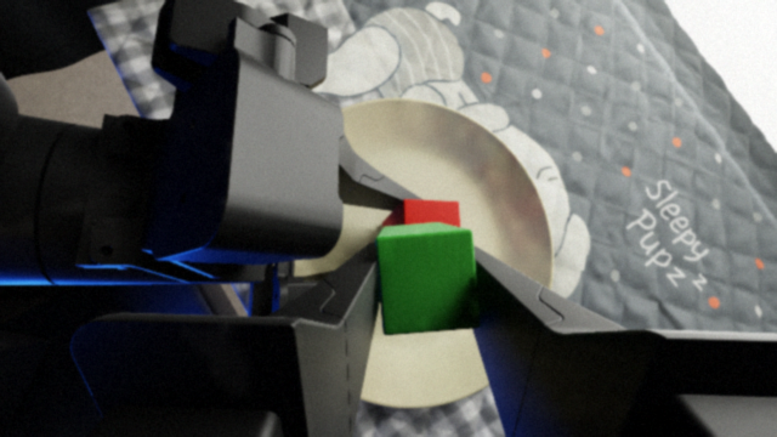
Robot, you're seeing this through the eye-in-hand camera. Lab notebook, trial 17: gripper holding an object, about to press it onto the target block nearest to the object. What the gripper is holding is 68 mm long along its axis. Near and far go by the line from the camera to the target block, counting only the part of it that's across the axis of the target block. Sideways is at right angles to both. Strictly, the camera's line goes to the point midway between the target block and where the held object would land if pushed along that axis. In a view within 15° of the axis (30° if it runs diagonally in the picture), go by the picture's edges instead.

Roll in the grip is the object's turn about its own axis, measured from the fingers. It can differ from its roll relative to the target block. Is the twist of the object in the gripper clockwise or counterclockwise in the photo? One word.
counterclockwise

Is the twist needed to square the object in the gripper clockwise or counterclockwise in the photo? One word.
clockwise

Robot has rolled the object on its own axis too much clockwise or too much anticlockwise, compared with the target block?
anticlockwise

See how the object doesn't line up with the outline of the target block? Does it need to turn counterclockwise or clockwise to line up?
clockwise

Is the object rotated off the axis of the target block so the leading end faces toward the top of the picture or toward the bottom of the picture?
Up

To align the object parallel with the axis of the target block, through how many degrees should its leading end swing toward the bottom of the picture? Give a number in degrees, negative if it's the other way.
7

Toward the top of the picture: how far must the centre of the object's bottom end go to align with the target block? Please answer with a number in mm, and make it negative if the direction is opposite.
6.5

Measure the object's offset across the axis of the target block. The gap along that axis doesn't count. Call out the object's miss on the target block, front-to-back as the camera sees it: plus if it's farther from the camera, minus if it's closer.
-17.6 mm

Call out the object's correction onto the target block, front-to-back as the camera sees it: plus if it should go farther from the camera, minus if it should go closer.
+17.6 mm

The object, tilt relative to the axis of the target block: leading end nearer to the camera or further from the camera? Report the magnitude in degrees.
17 degrees further

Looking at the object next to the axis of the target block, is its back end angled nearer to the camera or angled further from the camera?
Nearer
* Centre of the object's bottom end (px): (413, 252)
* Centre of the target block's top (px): (433, 228)
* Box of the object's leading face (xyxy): [382, 221, 443, 283]
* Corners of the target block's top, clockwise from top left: (403, 198), (459, 200), (463, 259), (404, 259)
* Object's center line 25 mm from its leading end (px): (416, 260)
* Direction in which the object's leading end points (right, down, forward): [0.02, -0.02, 1.00]
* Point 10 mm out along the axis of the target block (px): (440, 225)
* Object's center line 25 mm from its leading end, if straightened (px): (429, 246)
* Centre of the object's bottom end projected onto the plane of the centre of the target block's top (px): (410, 254)
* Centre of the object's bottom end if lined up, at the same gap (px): (437, 226)
